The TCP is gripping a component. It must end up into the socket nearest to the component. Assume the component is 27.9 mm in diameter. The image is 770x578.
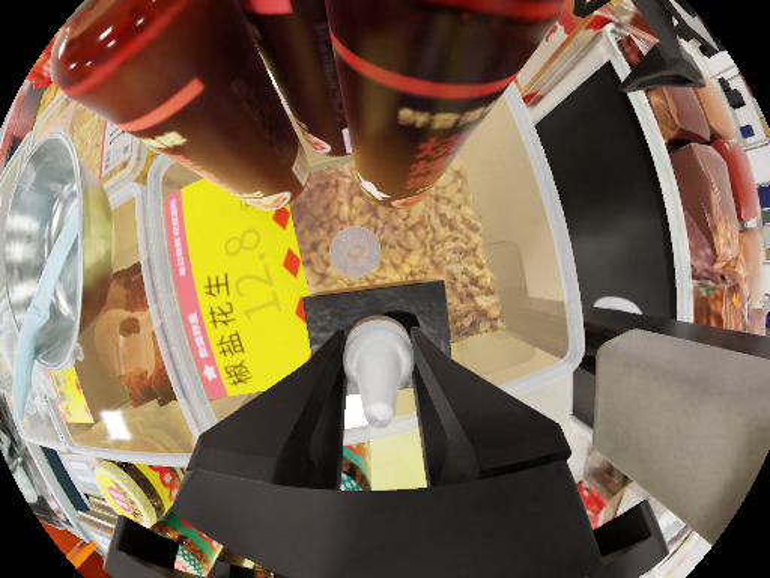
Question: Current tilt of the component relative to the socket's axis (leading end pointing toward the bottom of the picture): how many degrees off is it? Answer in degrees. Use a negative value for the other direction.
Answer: -4.2

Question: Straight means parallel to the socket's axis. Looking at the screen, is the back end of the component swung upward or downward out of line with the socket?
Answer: downward
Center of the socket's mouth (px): x=397, y=342
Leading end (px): x=378, y=346
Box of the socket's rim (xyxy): [365, 310, 429, 373]
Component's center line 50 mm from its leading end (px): x=380, y=403
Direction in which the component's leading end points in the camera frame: [-0.03, -0.12, 0.99]
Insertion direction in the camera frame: [-0.04, -0.05, 1.00]

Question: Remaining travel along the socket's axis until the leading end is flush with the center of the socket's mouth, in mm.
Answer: Unclear when looking along the axis: about 0 to 12 mm. A side view would help.
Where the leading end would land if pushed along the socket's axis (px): x=378, y=344
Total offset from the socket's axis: 8.7 mm
